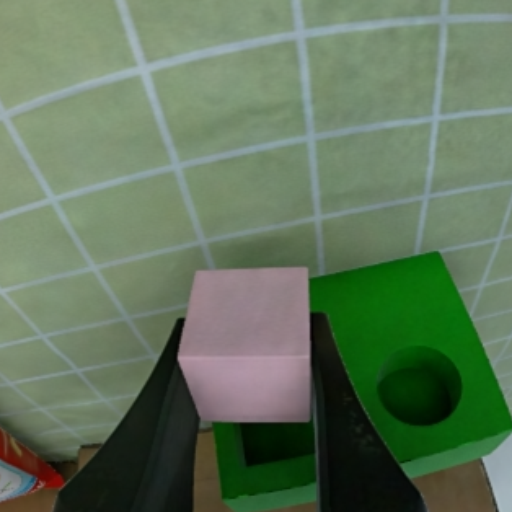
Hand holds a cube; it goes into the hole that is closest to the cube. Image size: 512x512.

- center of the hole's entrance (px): (278, 416)
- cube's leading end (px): (258, 378)
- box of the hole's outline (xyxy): [228, 368, 332, 468]
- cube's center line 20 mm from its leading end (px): (252, 341)
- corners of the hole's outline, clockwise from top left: (228, 385), (313, 368), (332, 449), (239, 468)
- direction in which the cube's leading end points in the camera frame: [0.11, 0.70, 0.71]
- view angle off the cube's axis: 35°
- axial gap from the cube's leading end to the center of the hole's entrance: 31.9 mm
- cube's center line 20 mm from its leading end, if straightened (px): (248, 349)
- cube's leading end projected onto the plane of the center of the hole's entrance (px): (269, 411)
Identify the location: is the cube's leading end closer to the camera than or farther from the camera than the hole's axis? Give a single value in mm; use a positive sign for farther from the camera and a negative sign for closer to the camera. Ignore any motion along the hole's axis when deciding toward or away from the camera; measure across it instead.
3.2
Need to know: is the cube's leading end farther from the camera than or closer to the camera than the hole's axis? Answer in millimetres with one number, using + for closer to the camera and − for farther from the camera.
-3.2
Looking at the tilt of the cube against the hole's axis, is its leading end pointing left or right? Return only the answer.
left
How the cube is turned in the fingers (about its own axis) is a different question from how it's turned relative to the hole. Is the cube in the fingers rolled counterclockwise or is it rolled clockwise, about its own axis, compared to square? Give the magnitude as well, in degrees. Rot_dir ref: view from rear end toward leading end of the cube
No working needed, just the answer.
1° clockwise
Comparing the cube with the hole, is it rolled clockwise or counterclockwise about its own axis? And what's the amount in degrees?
11° clockwise
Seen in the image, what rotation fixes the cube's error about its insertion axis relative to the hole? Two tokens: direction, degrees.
anticlockwise 11
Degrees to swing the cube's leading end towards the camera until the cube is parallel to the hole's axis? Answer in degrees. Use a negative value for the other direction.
-8
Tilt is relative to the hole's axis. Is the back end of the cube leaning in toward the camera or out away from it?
away
